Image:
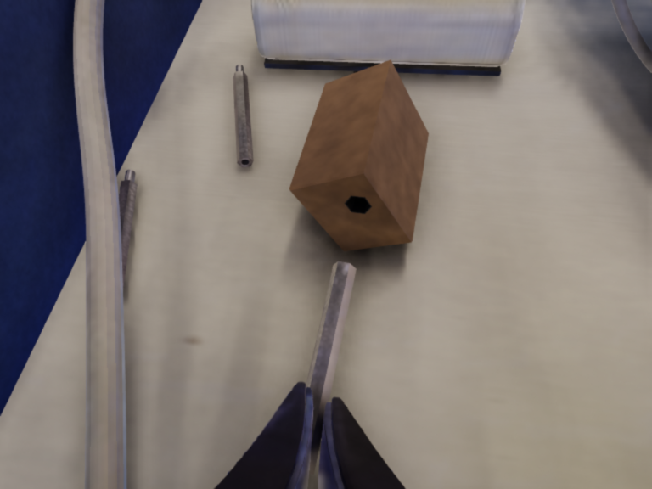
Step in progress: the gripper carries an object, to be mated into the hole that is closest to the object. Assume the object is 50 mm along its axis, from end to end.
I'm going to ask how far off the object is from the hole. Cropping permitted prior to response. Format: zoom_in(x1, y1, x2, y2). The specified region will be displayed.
zoom_in(220, 140, 480, 400)
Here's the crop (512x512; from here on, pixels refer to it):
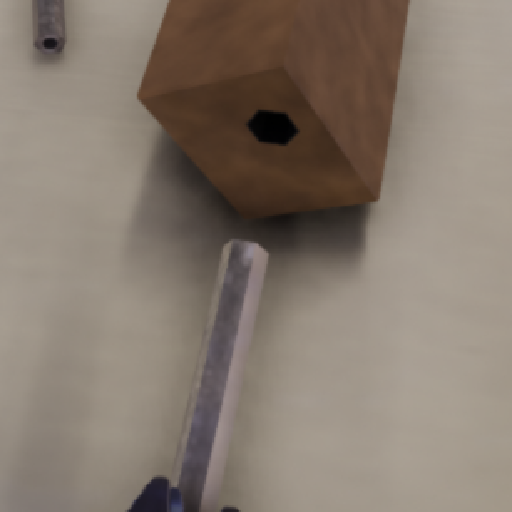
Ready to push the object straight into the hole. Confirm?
Not yet. Tilt the object's back end 8° to the near side, pivoting on its leading end. Move the object 0.5 mm to the near side. Then push it straight in.
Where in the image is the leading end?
(246, 249)
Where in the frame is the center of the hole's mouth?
(272, 127)
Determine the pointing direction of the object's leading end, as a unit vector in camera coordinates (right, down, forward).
[0.21, -0.89, 0.40]
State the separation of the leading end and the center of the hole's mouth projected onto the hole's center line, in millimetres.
18.1 mm
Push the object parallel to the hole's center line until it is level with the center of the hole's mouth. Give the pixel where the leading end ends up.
(274, 130)
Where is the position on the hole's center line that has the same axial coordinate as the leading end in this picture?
(244, 247)
